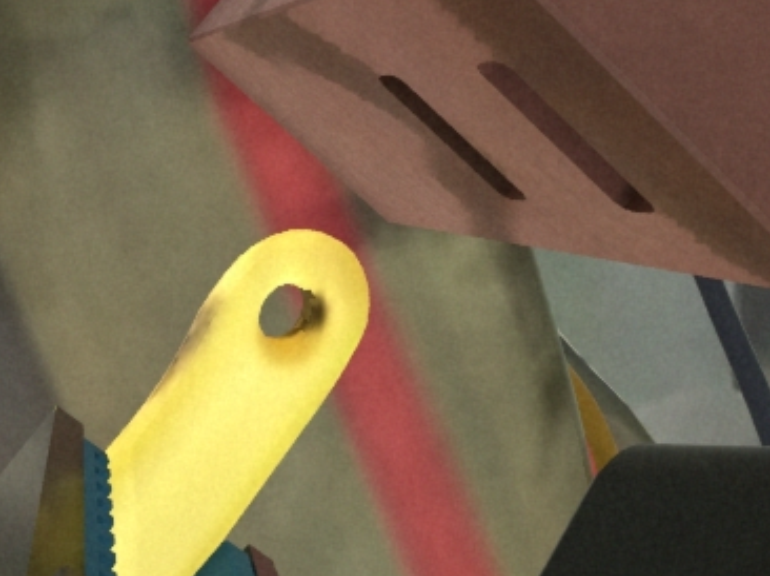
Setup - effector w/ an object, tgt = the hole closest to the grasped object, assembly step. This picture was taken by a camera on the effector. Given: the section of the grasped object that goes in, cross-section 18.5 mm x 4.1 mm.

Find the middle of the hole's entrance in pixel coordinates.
(452, 139)

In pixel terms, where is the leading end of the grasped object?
(341, 243)

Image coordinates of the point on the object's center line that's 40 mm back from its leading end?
(131, 543)

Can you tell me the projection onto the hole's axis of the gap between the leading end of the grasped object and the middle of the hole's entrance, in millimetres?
17 mm

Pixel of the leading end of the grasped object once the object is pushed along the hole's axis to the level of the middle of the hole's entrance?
(439, 123)

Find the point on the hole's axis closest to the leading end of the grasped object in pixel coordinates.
(356, 258)

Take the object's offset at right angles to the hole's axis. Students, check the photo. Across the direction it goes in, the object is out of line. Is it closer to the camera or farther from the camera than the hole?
Closer

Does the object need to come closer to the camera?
No.

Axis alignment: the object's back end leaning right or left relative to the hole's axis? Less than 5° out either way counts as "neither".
neither

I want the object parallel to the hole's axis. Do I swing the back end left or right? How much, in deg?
left, 4°

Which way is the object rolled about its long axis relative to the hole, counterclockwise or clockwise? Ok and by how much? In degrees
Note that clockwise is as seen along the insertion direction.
clockwise, 16°

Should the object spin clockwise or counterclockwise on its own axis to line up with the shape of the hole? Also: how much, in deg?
counterclockwise, 16°
